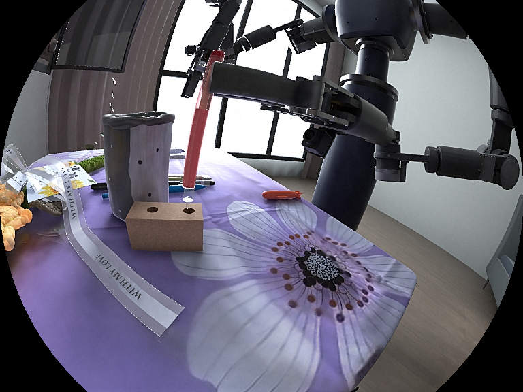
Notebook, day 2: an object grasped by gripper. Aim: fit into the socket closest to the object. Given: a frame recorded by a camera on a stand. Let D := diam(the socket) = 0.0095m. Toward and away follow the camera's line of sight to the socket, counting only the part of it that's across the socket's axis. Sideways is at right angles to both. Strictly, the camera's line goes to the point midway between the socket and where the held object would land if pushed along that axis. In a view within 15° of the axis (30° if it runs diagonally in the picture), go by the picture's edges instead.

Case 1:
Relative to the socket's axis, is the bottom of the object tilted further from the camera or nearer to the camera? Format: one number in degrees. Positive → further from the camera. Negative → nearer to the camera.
-1

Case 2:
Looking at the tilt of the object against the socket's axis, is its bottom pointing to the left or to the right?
left

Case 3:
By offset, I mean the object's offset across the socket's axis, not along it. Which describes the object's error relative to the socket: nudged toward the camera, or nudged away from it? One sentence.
It's nudged away from the camera.

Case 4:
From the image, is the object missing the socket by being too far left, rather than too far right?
Yes

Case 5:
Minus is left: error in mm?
-1.4 mm
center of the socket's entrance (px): (188, 210)
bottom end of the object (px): (187, 208)
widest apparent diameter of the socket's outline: 12 px
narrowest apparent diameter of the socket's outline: 6 px
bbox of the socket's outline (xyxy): [182, 207, 194, 213]
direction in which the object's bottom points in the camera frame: [-0.25, 0.91, 0.33]

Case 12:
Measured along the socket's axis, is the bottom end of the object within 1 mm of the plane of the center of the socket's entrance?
yes
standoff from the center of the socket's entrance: 0.1 mm
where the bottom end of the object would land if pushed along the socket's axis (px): (187, 208)
